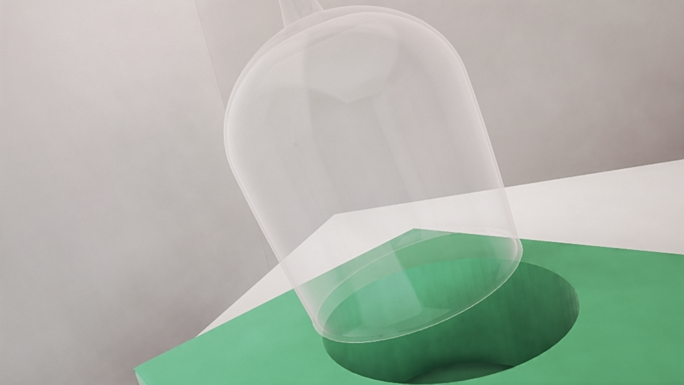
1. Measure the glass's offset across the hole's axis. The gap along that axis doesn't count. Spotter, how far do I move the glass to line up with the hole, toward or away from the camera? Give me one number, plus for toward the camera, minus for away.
+6.9 mm

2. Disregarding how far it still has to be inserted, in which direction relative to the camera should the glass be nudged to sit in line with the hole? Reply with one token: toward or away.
toward

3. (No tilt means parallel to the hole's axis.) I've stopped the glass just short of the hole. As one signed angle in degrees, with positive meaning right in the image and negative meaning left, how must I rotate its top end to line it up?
9°

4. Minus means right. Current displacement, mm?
5.4 mm
